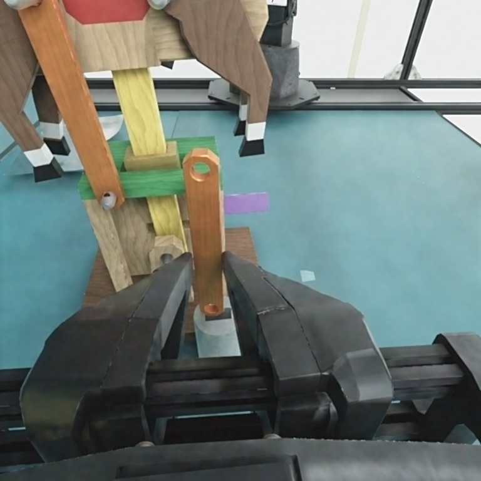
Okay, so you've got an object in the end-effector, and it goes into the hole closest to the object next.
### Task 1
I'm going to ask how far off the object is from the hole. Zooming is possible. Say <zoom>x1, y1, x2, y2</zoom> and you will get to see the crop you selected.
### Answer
<zoom>170, 230, 270, 330</zoom>
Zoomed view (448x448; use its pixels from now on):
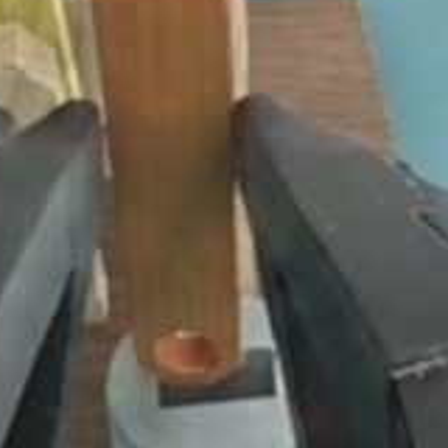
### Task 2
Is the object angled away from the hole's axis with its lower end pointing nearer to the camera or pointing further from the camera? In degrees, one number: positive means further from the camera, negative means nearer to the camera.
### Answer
1
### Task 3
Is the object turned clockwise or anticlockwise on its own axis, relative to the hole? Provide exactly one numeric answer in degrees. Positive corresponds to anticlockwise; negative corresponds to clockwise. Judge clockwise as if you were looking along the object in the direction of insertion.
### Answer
-8
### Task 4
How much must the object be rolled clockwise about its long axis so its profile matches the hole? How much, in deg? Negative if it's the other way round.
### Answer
-8
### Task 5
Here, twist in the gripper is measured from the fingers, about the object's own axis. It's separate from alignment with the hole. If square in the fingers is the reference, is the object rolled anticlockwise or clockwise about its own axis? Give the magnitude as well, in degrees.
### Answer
5 degrees clockwise
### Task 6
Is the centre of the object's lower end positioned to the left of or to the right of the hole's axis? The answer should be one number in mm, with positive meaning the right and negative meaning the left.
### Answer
-3.1
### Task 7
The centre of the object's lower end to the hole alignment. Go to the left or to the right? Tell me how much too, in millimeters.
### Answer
3.1 mm right
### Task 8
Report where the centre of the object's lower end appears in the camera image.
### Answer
[191, 366]
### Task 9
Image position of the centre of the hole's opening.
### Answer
[215, 377]
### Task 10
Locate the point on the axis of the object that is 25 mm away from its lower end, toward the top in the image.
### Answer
[182, 245]
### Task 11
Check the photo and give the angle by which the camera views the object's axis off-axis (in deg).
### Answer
36
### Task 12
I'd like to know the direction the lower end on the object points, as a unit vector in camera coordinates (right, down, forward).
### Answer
[-0.01, 0.74, 0.67]
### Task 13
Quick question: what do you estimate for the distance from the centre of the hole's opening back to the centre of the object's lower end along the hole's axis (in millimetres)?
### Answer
3.2
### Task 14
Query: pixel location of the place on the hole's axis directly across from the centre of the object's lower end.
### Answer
[214, 362]
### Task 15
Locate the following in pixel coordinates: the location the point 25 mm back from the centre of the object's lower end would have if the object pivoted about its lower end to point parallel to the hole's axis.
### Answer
[181, 242]
